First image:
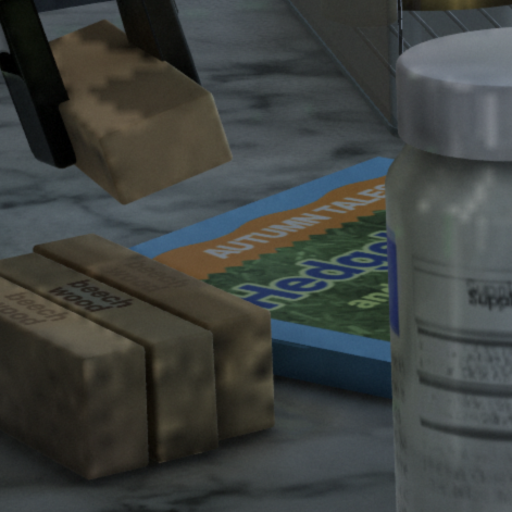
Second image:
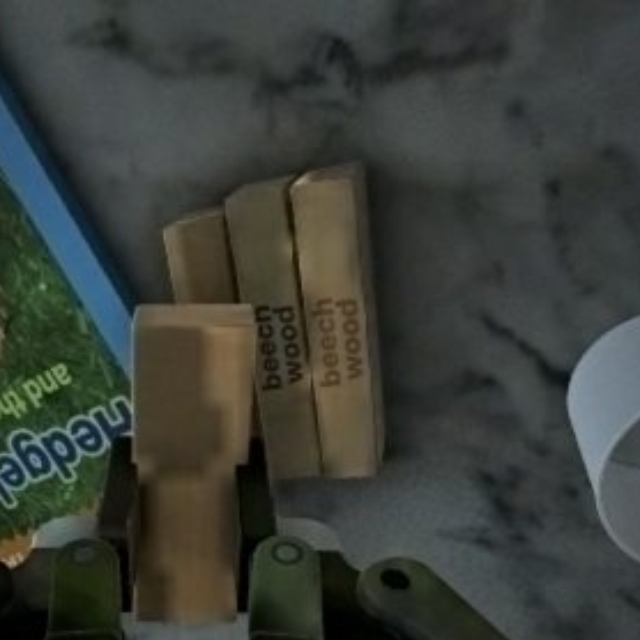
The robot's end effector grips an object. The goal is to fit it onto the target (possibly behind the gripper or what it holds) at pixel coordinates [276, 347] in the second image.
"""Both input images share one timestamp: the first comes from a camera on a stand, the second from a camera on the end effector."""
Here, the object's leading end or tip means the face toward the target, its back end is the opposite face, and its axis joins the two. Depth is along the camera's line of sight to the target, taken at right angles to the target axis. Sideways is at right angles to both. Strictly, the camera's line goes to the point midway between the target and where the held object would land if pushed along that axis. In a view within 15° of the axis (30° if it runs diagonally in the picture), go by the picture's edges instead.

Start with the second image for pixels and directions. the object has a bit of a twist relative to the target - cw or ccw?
cw

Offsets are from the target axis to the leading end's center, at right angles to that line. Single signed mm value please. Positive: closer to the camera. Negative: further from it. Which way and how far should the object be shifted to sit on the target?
24.6

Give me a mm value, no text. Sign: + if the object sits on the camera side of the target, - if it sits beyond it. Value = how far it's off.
-24.6

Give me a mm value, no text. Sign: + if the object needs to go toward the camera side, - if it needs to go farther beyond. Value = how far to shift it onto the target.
24.6

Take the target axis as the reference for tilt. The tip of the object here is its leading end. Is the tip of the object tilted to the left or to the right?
The tip is tilted to the left.

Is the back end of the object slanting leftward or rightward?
It slants rightward.

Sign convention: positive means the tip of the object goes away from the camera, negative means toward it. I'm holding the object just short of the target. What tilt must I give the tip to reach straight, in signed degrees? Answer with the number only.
-6

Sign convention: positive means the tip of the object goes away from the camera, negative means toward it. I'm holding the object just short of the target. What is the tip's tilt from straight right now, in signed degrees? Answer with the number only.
6

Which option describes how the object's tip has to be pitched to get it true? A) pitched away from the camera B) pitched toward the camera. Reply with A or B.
B

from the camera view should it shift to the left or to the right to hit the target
to the right

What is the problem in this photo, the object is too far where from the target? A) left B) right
A
